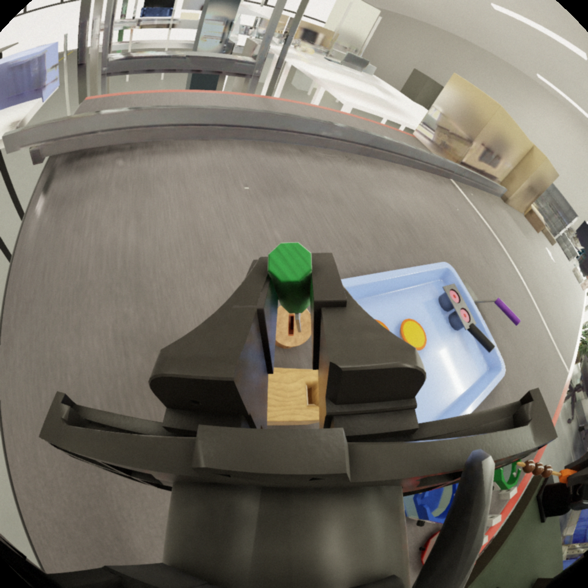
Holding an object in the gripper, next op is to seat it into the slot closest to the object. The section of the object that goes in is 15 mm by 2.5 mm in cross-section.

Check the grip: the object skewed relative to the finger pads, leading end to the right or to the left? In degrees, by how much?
Right, 1°
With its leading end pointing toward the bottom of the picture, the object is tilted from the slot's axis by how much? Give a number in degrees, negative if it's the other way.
+15
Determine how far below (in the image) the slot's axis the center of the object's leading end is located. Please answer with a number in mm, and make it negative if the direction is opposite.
-4.4
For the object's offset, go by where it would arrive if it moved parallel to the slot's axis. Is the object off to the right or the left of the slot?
It's off to the right.
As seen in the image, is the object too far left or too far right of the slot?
Too far right
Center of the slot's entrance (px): (291, 325)
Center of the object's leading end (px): (299, 323)
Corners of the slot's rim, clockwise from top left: (289, 315), (293, 315), (293, 334), (288, 334)
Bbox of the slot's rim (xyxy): [288, 315, 293, 334]
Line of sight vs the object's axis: 10°
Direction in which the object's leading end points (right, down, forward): [0.05, 0.28, 0.96]
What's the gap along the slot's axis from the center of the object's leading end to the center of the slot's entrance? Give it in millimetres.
Unclear when looking along the axis: probably 26 to 52 mm. A side view would settle it.
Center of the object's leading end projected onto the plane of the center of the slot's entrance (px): (299, 320)
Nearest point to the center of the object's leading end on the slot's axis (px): (289, 328)
